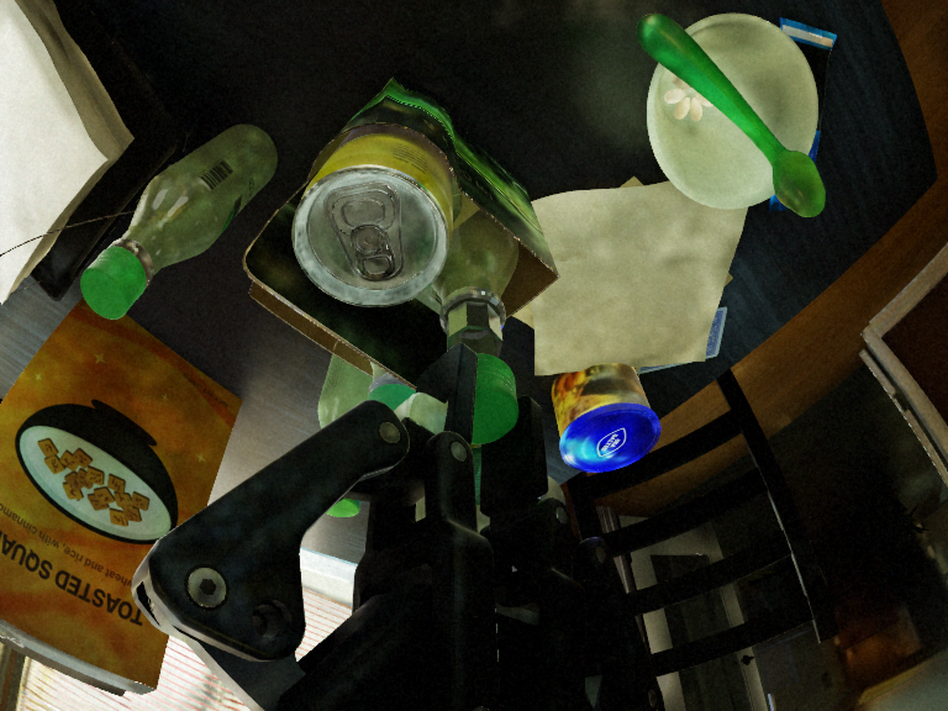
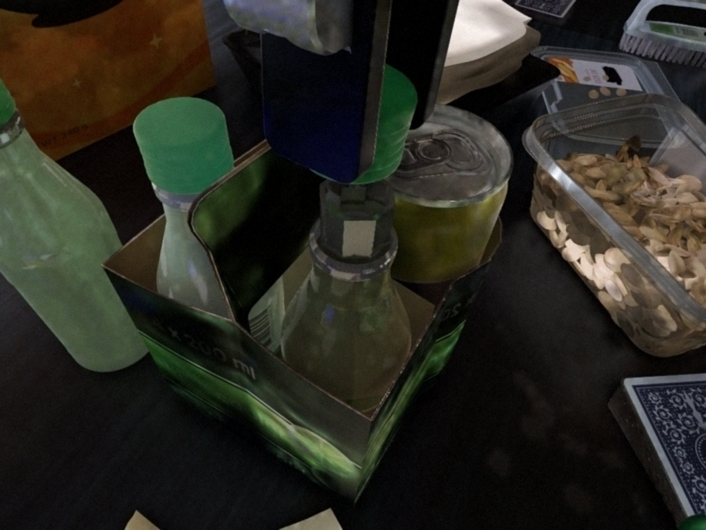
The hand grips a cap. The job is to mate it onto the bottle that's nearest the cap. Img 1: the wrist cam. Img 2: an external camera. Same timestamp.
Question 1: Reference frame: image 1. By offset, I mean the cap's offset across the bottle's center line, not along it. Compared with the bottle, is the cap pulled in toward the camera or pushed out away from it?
Pushed out
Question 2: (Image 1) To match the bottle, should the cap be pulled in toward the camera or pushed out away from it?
Pulled in
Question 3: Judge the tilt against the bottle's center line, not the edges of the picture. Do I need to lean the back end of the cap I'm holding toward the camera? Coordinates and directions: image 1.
No.
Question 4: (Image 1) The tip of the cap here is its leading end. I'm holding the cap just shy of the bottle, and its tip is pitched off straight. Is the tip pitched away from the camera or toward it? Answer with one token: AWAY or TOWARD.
AWAY
